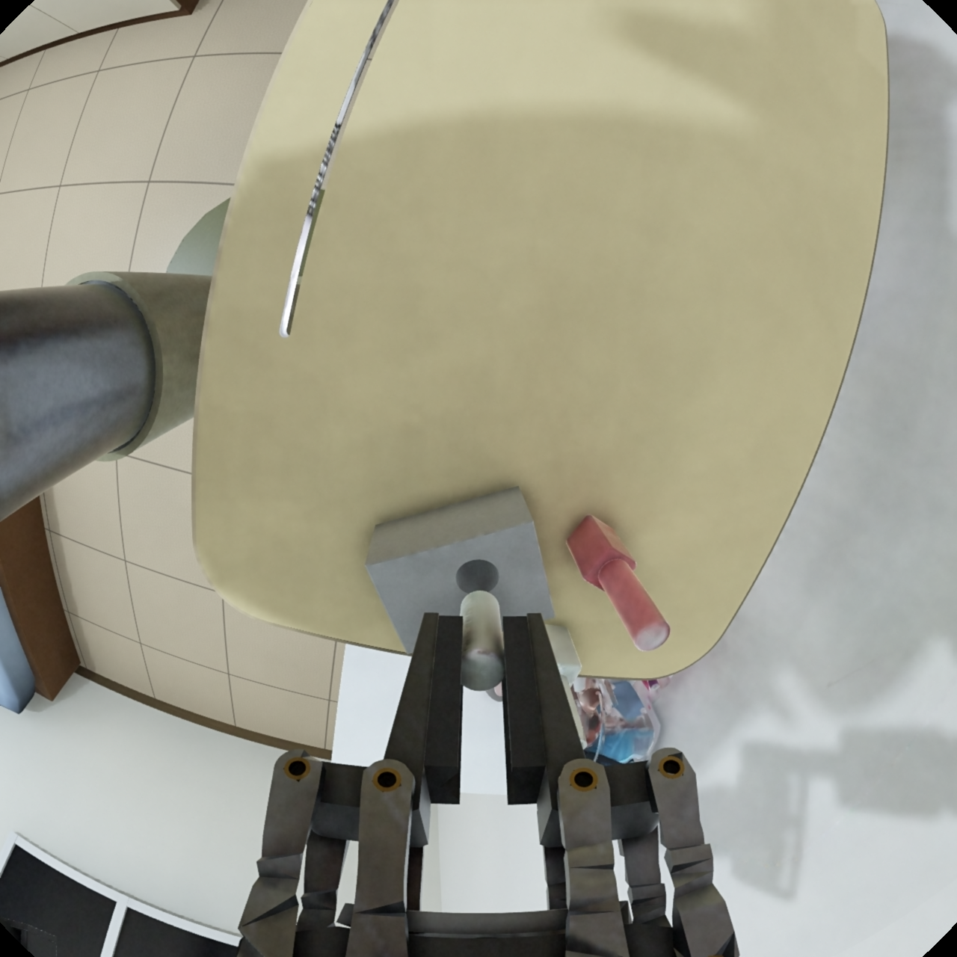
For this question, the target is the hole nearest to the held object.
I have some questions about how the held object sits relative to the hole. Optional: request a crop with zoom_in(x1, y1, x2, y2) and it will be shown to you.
zoom_in(300, 540, 530, 770)
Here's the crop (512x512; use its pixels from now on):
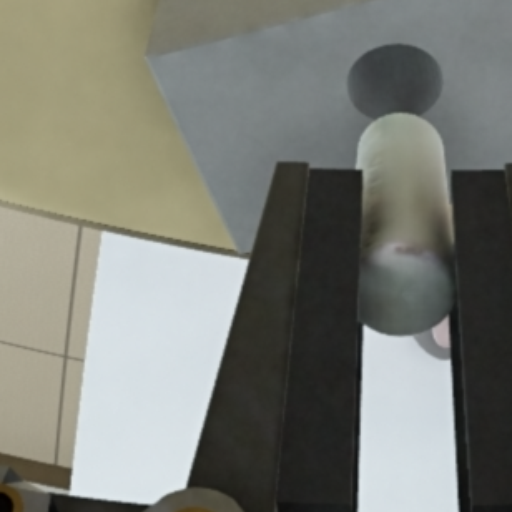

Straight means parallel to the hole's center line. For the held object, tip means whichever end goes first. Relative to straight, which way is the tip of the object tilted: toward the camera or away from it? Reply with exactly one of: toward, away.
away

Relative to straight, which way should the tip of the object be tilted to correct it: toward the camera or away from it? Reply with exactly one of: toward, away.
toward

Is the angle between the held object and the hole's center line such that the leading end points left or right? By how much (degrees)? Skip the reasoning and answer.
right, 2°

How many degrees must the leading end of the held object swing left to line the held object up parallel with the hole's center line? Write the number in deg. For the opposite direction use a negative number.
2

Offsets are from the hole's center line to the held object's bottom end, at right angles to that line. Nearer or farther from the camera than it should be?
farther

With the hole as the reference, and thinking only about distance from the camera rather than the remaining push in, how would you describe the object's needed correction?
Closer to the camera

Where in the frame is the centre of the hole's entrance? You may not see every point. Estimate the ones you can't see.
(395, 84)

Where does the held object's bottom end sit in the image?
(400, 149)

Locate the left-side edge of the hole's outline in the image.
(346, 90)

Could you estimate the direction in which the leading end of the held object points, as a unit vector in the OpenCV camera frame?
[-0.02, -0.13, 0.99]

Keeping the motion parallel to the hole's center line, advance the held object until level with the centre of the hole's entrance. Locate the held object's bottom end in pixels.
(392, 87)

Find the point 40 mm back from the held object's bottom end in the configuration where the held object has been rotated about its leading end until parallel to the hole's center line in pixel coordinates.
(424, 316)
